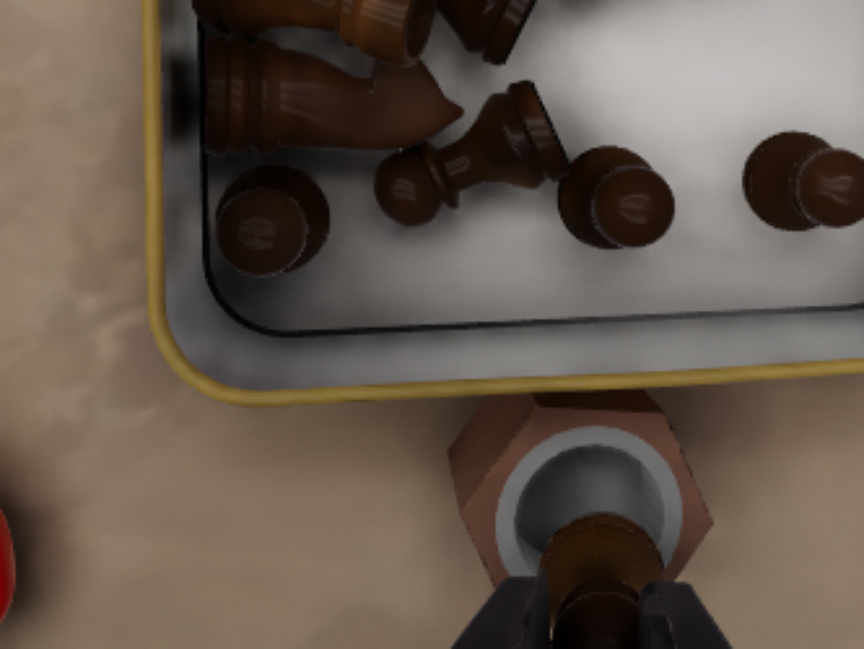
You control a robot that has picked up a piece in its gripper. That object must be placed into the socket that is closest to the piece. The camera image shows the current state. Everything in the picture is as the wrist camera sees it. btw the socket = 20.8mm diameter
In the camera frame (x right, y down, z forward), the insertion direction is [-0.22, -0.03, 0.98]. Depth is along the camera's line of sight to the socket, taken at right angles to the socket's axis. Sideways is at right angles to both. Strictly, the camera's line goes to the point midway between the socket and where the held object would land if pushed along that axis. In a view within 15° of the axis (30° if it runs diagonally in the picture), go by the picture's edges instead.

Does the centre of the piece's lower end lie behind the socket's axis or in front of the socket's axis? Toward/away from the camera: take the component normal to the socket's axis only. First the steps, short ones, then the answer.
Leading end at (601, 568), socket at (590, 520)
Gap along the axis ≈ 9.2 mm
Pushed straight in, it lands at (589, 544)
Its miss has a component of 21.0 px away from the viewer
Scale that way ≈ 7.0 px/mm
Offset = 21.0 / 7.0 = 3.0 mm
Answer: behind

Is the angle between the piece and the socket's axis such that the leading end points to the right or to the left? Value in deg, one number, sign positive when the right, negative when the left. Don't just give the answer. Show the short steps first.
Leading end at (601, 568)
20 mm back along its center line: (602, 633)
If it were straight, that would be at (631, 629)
The difference has a component of 27.2 px to the left
At about 8.9 px/mm, that's 27.2 / 8.9 = 3.1 mm
Its back end leans asin(3.1 / 20) = 9° that way, so its leading end points to the right
Answer: 9

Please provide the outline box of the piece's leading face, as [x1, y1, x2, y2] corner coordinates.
[540, 508, 661, 627]

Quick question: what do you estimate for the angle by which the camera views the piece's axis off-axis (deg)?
21 deg

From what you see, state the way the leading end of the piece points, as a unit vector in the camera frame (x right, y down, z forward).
[-0.05, -0.04, 1.00]
